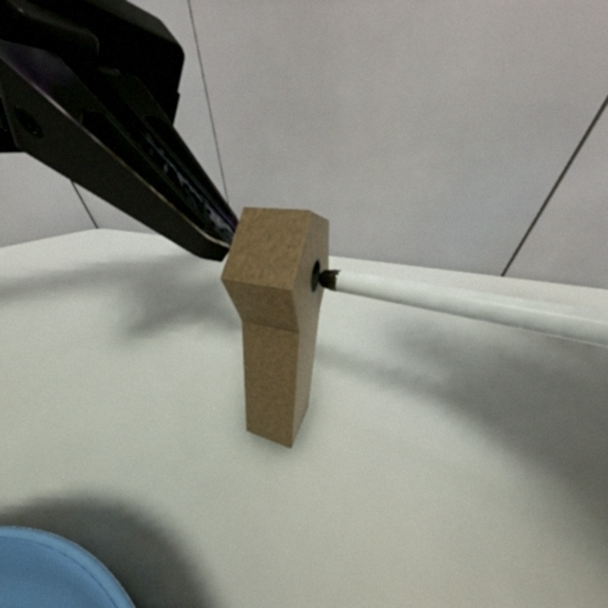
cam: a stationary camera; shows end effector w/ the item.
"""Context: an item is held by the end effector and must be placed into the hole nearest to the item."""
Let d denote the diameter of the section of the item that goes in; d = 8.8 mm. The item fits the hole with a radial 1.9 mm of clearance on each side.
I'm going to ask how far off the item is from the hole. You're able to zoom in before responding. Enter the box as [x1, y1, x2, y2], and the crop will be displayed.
[280, 200, 390, 310]
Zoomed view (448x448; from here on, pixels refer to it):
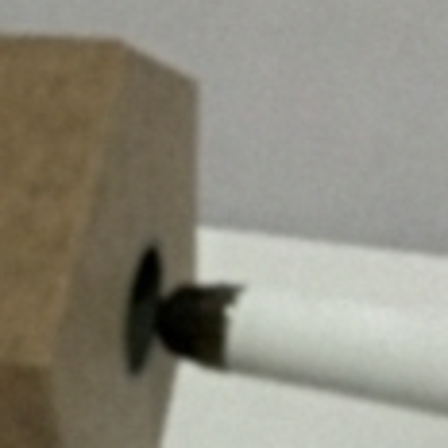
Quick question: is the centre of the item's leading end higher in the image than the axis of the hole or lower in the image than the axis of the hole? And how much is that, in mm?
0.3 mm lower
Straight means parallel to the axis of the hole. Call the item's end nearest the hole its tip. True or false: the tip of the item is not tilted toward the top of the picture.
False
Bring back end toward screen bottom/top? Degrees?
Toward screen top, 2°
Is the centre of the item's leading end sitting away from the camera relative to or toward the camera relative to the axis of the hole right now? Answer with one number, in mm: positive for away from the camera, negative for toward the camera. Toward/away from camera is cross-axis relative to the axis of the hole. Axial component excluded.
4.4
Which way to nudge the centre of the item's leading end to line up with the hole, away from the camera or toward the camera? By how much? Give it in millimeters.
4.4 mm toward
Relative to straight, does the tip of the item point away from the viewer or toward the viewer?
away
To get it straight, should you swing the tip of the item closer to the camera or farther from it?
closer
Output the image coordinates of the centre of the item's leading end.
[158, 316]
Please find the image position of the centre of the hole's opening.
[144, 311]
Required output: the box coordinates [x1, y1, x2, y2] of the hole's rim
[125, 244, 162, 375]
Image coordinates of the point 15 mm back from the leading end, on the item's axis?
[301, 342]
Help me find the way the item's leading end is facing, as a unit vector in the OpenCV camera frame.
[-0.87, -0.22, 0.43]
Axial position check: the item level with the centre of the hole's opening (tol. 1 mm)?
Yes
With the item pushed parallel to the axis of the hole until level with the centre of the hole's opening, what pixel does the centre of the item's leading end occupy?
[154, 315]
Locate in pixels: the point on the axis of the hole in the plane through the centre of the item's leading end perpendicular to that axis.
[148, 311]
